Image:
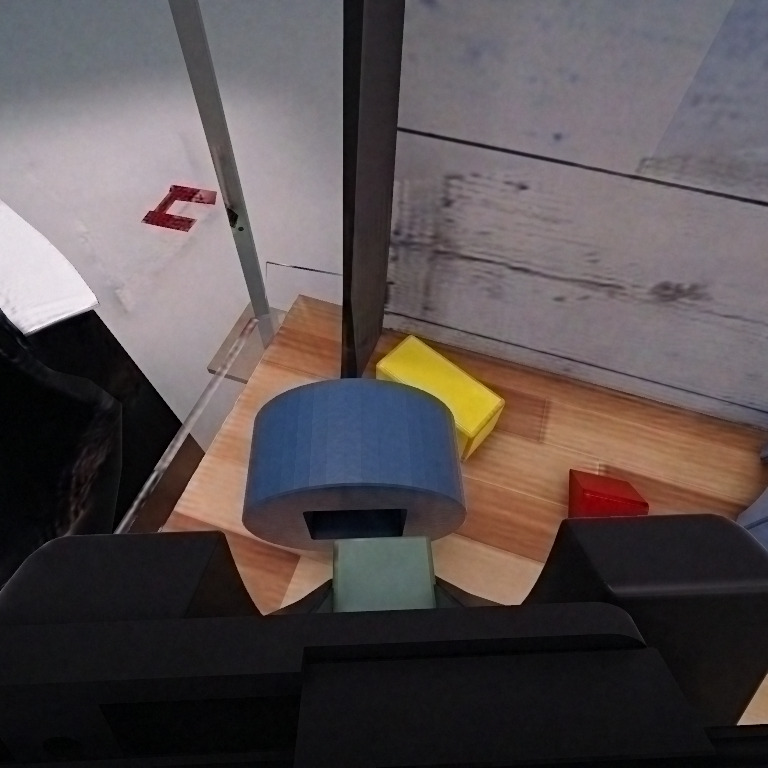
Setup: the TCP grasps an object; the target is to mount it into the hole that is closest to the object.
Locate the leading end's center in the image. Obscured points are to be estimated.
(380, 553)
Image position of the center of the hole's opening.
(356, 525)
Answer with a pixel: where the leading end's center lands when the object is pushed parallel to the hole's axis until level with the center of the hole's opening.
(380, 523)
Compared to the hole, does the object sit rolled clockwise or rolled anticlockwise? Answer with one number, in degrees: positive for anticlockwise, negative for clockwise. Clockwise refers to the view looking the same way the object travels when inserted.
0
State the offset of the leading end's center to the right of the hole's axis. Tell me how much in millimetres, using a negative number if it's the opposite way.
8.2
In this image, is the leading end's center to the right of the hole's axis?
yes
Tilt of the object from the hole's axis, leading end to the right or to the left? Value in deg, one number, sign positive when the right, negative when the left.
0
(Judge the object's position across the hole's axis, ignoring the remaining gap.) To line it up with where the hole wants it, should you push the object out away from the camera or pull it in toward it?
Push out
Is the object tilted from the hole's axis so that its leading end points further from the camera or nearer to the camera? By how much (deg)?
7° further
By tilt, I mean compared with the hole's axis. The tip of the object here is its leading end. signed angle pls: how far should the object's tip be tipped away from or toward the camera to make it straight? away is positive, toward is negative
-7°
